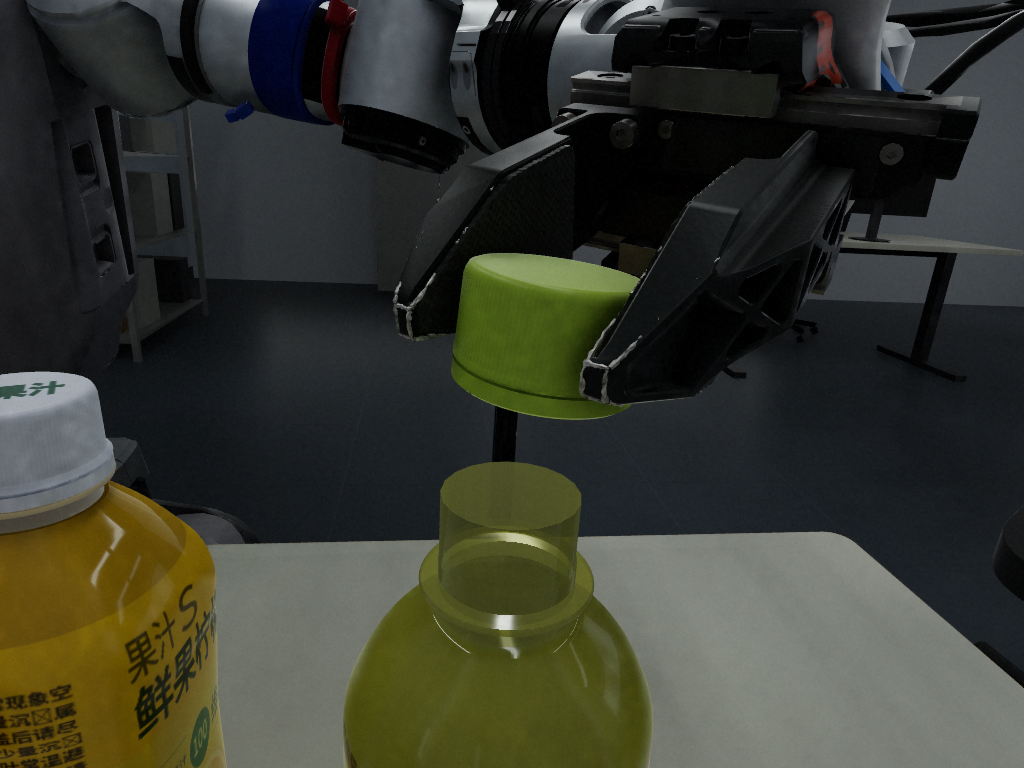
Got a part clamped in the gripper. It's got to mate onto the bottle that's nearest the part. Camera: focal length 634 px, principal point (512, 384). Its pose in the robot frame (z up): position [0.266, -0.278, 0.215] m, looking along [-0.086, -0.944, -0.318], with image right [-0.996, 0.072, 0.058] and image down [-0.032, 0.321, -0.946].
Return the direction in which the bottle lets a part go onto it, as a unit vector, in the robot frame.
[0.00, 0.00, -1.00]
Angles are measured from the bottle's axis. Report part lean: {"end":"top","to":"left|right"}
{"end":"top","to":"right"}
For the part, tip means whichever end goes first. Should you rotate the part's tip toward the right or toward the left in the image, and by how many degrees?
Toward the right, 5°
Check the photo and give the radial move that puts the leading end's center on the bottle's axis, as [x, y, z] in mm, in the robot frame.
[3.7, -0.9, 0.0]
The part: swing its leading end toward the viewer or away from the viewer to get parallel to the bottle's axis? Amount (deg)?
1 degree toward
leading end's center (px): (541, 383)
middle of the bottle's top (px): (511, 492)
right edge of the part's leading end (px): (631, 396)
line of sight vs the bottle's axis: 62 degrees
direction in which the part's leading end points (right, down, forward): [-0.14, 0.93, 0.34]
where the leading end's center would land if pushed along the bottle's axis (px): (533, 494)
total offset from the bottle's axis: 3.8 mm
